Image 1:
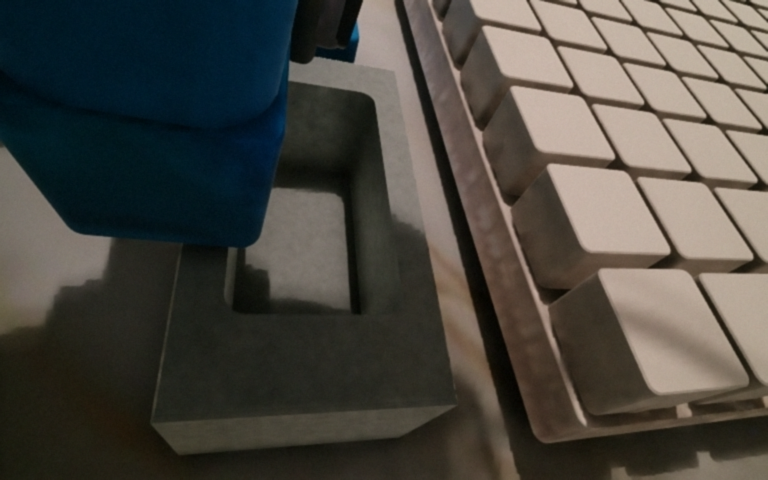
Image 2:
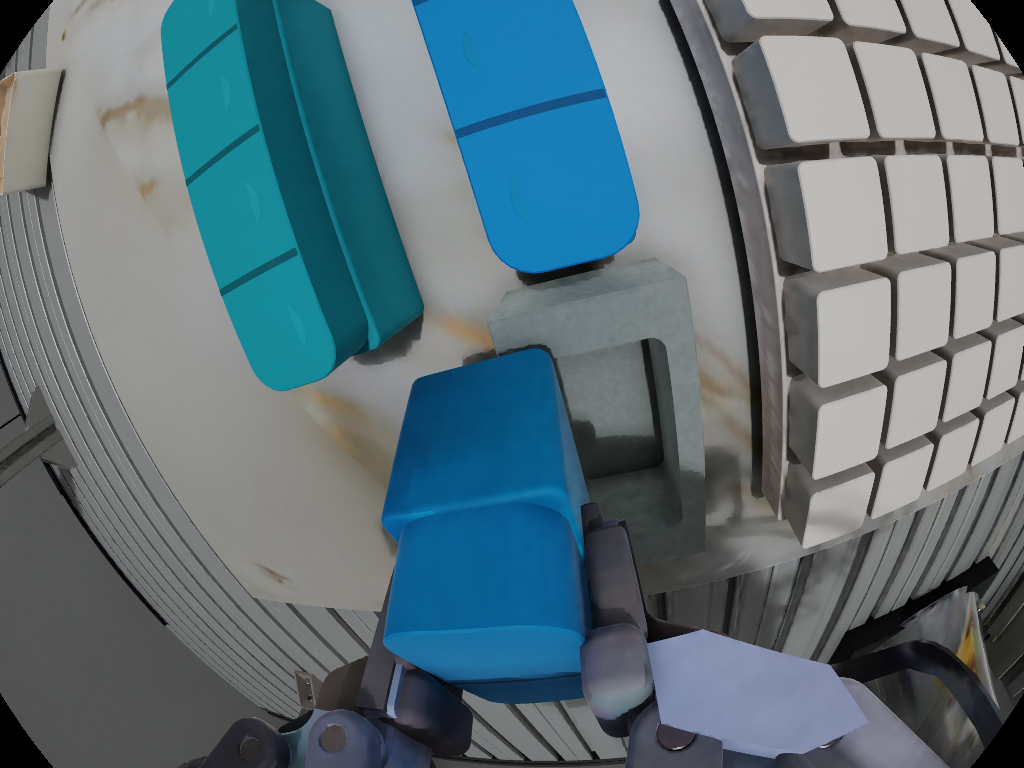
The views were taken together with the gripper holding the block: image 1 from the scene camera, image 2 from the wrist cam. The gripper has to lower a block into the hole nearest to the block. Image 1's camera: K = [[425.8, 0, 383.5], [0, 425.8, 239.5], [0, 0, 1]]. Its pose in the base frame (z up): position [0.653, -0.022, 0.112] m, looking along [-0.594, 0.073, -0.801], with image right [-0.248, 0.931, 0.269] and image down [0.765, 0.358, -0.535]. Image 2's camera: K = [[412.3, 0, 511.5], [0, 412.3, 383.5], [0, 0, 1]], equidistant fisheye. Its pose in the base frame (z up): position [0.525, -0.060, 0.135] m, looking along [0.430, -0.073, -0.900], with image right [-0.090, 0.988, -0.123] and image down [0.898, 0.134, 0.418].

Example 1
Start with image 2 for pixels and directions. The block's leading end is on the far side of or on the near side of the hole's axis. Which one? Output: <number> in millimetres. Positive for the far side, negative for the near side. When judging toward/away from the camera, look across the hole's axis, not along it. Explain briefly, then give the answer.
Image 2: leading end at (515, 460), hole at (619, 455)
Image 1: leading end at (189, 94), hole at (315, 178)
Let g be the gap along the axis, d the offset away from image 2's camera, and s the offset to the right in image 2
s ≈ -28.6 mm
In image 2 it looks -3.5 mm out along the axis: 0.58 g + 0.8 d + 0.17 s = -3.5
In image 1 it looks 10.9 mm out along the axis: 0.66 g - 0.75 d - 0.02 s = 10.9
Solving: g = 9.6 mm, d = -5.3 mm
=> -5.3

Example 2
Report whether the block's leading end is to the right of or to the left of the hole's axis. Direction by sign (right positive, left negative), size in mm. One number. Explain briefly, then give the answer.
Leading end at (515, 460), hole at (619, 455)
Gap along the axis ≈ 9.5 mm
Pushed straight in, it lands at (519, 440)
Its miss has a component of 101.4 px left
Scale that way ≈ 3.54 px/mm
Offset = 101.4 / 3.54 = 28.6 mm
=> -28.6

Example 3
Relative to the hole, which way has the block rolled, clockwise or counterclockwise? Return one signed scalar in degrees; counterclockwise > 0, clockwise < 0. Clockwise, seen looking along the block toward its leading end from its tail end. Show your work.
Across its leading end, its midline runs from (457, 471) to (576, 447)
Matched to the hole, that would run from (457, 472) to (575, 446)
So it's rolled about 1° clockwise
=> -1

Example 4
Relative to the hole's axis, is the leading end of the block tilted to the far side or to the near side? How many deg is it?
12° to the near side
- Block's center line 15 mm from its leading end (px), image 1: (185, 41)
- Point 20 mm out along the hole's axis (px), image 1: (329, 110)
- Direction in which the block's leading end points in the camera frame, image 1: [-0.35, 0.32, 0.88]
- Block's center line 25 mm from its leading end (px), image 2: (517, 542)
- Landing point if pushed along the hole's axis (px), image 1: (193, 128)
